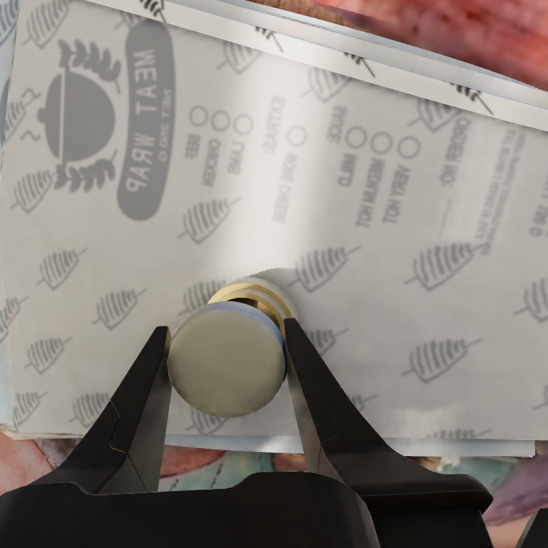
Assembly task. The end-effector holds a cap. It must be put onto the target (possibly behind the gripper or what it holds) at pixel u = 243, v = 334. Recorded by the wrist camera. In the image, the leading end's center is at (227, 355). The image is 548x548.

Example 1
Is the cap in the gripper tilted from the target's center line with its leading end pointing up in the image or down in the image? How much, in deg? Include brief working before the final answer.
Leading end at (227, 355)
10 mm back along its center line: (225, 369)
If it were straight, that would be at (219, 365)
The difference has a component of 3.1 px down in the image
At about 2.97 px/mm, that's 3.1 / 2.97 = 1.0 mm
Its back end leans asin(1.0 / 10) = 6° that way, so its leading end points up in the image
=> 6° up

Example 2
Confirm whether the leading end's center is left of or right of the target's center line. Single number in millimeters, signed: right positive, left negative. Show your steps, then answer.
Leading end at (227, 355), target at (243, 334)
Gap along the axis ≈ 24.5 mm
Pushed straight on, it lands at (244, 333)
Its miss has a component of 0.7 px right
Scale that way ≈ 2.52 px/mm
Offset = 0.7 / 2.52 = 0.3 mm
=> 0.3

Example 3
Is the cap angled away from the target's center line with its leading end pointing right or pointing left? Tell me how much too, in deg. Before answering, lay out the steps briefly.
Leading end at (227, 355)
10 mm back along its center line: (225, 369)
If it were straight, that would be at (219, 365)
The difference has a component of 6.1 px right
At about 3.03 px/mm, that's 6.1 / 3.03 = 2.0 mm
Its back end leans asin(2.0 / 10) = 12° that way, so its leading end points left
=> 12° left
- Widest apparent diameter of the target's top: 88 px
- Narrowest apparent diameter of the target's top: 81 px
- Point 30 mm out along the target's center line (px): (222, 361)
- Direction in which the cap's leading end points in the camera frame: [0.05, -0.29, 0.96]
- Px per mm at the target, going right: 2.5
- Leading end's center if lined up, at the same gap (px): (227, 356)
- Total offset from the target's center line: 0.5 mm
